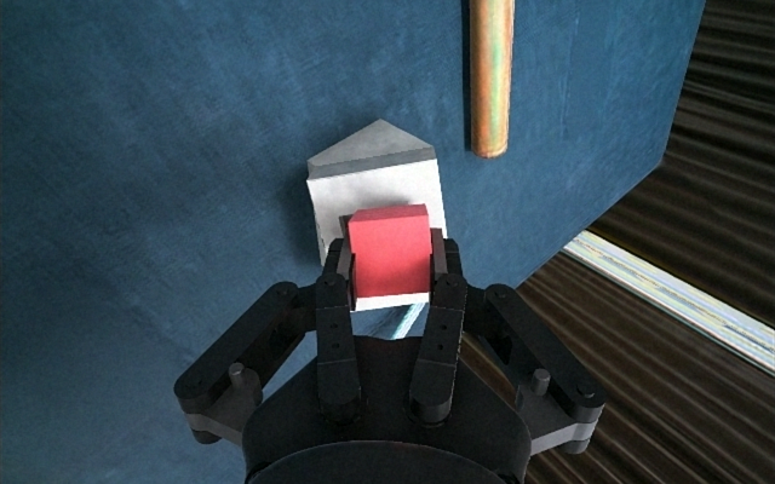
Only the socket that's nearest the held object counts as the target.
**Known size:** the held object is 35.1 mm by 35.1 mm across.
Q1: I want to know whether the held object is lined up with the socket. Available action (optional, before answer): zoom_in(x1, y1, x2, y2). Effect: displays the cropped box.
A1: zoom_in(270, 120, 490, 340)
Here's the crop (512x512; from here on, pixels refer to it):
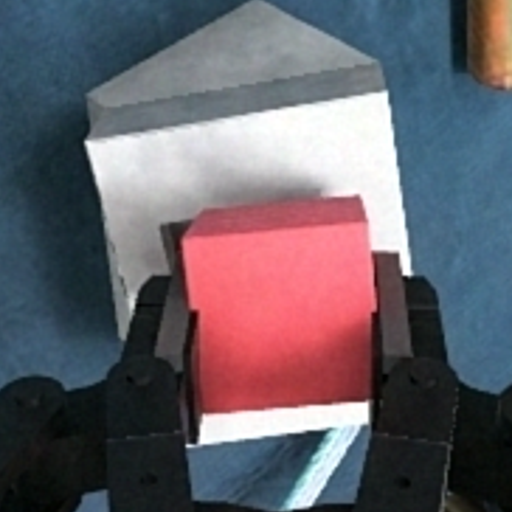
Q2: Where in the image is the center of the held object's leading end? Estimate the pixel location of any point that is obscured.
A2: [288, 280]
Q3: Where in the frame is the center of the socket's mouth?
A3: [254, 286]
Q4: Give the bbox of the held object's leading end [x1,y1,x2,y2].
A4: [200, 194, 374, 363]
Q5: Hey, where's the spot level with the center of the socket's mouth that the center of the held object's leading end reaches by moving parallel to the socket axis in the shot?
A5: [289, 260]
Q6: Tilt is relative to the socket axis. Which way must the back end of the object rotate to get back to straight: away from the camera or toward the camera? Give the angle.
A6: Away from the camera, 13°
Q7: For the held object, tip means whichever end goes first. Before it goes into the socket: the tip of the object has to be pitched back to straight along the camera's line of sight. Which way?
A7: Toward the lens
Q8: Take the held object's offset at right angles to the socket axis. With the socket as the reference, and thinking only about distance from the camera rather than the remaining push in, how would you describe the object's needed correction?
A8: Further from the camera
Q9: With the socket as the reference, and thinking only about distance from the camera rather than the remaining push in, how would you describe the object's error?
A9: Closer to the camera than the target
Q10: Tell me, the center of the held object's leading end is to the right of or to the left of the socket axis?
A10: right
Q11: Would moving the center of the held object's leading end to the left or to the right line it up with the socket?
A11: left
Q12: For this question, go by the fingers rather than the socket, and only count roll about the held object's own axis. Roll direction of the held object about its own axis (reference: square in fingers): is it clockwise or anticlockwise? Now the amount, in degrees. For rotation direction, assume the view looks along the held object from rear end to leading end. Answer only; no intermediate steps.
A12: anticlockwise, 6°
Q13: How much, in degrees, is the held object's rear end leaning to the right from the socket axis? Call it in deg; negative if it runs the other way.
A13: -1
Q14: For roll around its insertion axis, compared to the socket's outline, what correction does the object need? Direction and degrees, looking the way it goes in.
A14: Counterclockwise 4°
